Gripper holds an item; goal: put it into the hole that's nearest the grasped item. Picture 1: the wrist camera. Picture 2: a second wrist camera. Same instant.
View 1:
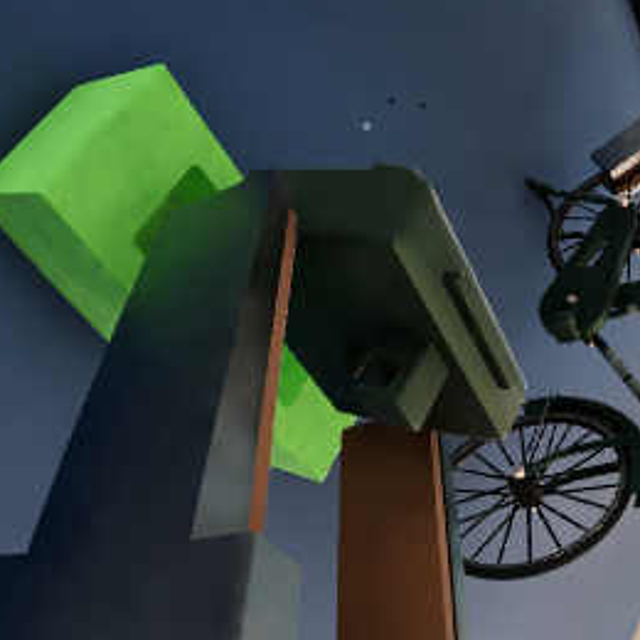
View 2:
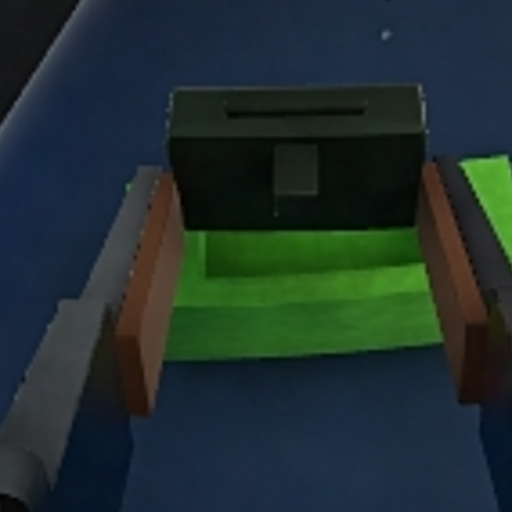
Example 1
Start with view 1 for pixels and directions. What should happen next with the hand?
Roll the item 3° counterclockwise, as seen from its tail end. Shift the item 0.003 m farther from the camera. Then slide it straight in.
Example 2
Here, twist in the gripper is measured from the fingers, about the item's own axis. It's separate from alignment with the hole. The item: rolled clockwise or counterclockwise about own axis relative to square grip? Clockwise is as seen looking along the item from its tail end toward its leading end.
clockwise
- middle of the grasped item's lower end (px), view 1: (297, 300)
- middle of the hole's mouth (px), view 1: (243, 296)
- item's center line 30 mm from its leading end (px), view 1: (470, 317)
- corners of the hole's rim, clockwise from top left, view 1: (195, 160), (332, 336), (288, 411), (129, 240)
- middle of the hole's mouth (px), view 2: (315, 234)
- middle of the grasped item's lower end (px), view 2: (300, 202)
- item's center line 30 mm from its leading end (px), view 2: (295, 106)
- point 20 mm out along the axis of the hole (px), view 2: (314, 182)
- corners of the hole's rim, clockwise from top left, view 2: (199, 203), (425, 187), (437, 262), (198, 279)
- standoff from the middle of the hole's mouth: 0.016 m
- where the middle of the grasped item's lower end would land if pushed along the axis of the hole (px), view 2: (302, 241)
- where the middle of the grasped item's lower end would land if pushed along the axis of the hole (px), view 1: (230, 292)
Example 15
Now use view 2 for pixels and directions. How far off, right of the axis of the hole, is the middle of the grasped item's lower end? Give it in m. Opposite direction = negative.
-0.003
